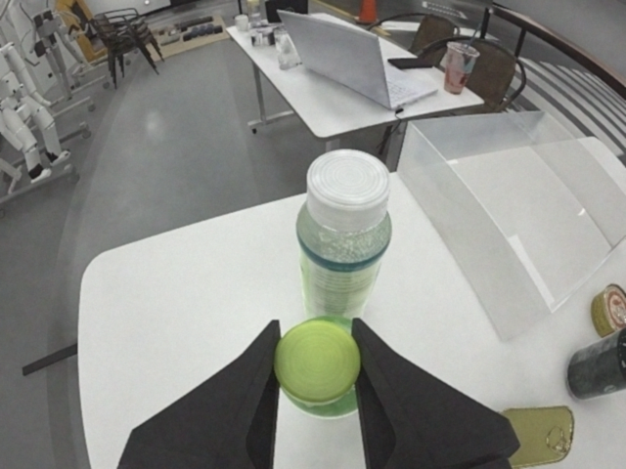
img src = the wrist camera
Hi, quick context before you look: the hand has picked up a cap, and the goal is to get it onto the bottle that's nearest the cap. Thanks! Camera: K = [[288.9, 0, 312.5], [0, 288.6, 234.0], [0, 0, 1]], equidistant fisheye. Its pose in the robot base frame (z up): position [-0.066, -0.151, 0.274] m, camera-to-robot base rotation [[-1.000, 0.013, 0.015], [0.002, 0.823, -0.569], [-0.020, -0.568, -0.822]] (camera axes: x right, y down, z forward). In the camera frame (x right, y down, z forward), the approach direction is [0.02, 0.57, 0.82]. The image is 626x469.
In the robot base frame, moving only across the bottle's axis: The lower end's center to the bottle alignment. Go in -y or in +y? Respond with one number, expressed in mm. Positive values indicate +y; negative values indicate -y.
-9.3
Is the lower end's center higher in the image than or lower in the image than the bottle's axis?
lower
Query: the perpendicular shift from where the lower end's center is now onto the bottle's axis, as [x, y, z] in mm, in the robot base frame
[-6.1, -9.3, 0.0]
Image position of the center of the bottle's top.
[331, 349]
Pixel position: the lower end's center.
[317, 365]
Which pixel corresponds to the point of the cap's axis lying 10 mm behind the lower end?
[317, 360]
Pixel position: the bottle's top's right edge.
[361, 348]
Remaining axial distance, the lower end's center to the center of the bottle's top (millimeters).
Unclear when looking along the axis: probably 5 to 19 mm. A side view would settle it.
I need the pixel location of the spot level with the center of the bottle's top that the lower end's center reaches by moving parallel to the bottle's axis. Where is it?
[317, 370]
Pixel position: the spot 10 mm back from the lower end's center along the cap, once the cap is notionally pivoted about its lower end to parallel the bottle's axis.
[317, 361]
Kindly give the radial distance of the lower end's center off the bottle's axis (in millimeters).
11.1 mm
